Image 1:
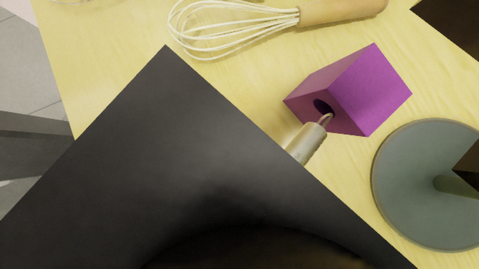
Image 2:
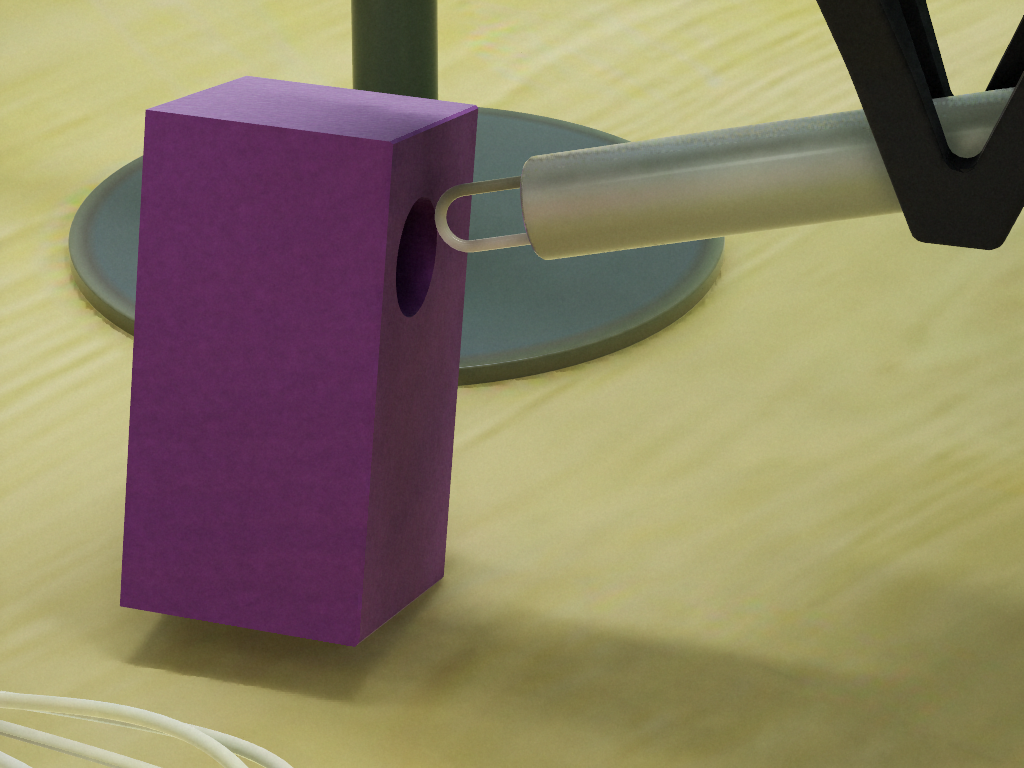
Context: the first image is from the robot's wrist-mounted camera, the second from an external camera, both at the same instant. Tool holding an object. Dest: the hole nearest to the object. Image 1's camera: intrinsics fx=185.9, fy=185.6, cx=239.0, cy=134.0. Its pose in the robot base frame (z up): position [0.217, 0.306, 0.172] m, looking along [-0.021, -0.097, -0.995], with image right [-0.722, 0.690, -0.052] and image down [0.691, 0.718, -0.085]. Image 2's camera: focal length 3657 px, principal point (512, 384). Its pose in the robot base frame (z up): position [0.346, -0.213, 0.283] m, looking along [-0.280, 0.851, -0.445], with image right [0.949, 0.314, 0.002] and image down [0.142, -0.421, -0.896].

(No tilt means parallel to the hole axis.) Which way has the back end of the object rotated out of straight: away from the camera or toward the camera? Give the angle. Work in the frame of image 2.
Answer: Toward the camera, 3°
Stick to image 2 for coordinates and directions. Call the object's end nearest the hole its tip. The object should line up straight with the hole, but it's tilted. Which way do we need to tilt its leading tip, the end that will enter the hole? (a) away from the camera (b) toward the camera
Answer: b
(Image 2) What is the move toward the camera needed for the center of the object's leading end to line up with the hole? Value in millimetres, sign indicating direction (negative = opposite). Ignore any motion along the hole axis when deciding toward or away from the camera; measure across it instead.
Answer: +3
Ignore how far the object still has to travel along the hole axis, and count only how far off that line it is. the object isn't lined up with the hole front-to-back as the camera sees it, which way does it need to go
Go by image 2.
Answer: forward, toward the camera
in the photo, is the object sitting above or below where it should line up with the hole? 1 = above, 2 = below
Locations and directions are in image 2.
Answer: 1
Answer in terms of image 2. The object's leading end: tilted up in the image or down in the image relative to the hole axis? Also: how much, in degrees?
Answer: down, 15°
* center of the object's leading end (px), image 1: (329, 113)
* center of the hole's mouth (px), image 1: (323, 108)
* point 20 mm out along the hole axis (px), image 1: (305, 126)
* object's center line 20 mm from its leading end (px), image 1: (315, 131)
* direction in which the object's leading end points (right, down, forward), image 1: [0.66, -0.70, 0.28]
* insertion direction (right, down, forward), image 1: [0.72, -0.69, 0.02]
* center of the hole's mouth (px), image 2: (416, 257)
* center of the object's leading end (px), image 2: (435, 222)
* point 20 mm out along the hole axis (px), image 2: (528, 272)
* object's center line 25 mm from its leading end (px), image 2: (573, 203)
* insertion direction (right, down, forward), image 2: [-0.95, -0.14, 0.28]
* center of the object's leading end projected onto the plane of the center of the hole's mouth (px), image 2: (426, 221)
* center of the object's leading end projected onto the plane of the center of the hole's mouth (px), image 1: (330, 112)
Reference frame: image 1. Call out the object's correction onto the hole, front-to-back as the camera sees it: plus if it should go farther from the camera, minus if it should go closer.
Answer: +4 mm
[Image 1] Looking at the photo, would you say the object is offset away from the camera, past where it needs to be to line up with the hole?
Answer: No
